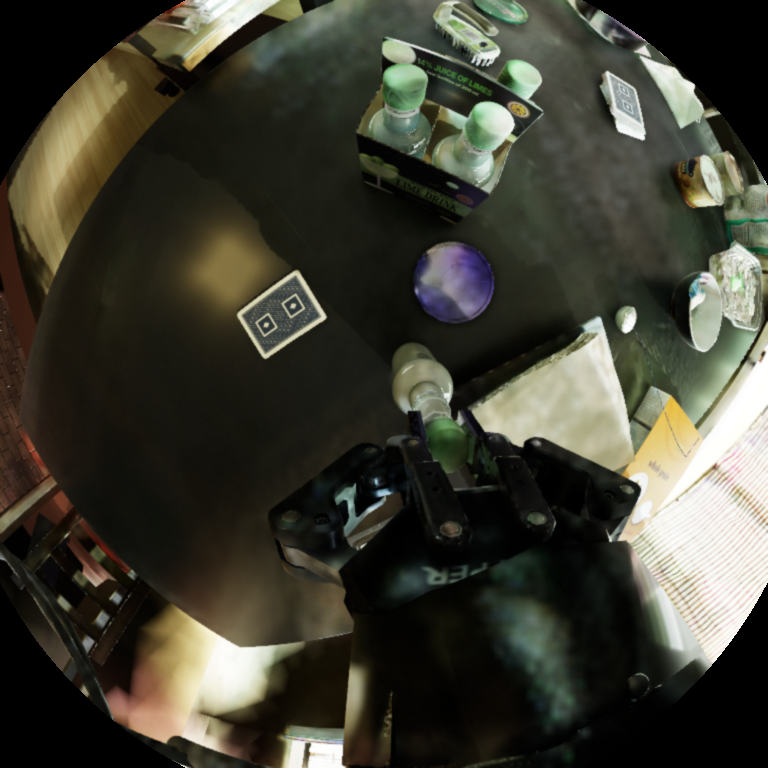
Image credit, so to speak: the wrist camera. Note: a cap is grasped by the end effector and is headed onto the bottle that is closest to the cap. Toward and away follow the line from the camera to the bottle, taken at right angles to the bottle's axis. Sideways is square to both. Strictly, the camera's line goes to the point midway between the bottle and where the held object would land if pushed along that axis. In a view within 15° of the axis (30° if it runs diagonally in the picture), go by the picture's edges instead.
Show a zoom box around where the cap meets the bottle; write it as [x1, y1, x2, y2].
[380, 400, 480, 500]
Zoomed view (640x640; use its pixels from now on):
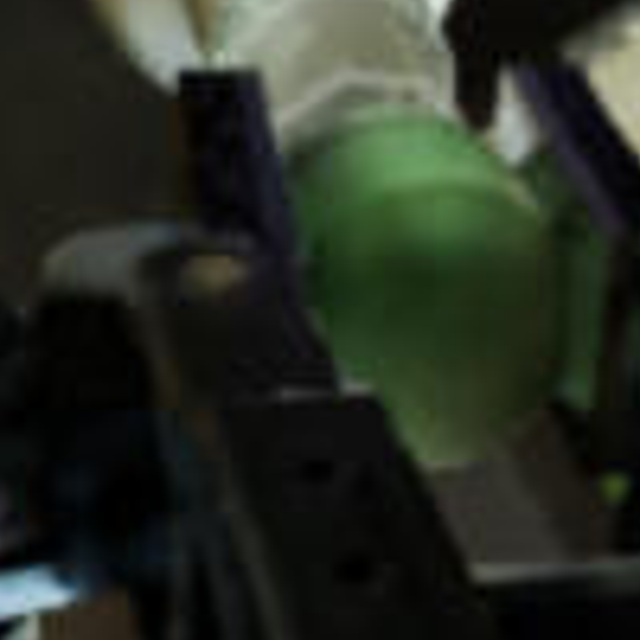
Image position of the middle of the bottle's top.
[365, 169]
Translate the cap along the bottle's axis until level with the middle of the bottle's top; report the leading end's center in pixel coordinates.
[376, 213]
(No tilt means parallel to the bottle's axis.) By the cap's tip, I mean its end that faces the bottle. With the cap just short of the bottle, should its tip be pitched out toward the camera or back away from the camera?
Out toward the camera
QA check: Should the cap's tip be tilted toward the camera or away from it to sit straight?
The tip should be tilted 8° toward the camera.
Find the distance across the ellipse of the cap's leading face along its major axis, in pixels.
278 px
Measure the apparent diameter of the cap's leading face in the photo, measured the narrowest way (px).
254 px
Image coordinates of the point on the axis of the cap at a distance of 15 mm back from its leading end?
[413, 299]
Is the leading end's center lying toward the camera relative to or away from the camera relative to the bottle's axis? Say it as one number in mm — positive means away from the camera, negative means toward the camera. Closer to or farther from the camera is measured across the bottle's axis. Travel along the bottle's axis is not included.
5
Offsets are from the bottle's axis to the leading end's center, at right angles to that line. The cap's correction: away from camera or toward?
Toward the camera.
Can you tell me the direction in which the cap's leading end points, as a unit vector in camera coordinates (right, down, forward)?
[0.02, -0.17, 0.99]
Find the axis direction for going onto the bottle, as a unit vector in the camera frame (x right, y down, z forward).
[0.00, -0.31, 0.95]
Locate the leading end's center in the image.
[384, 237]
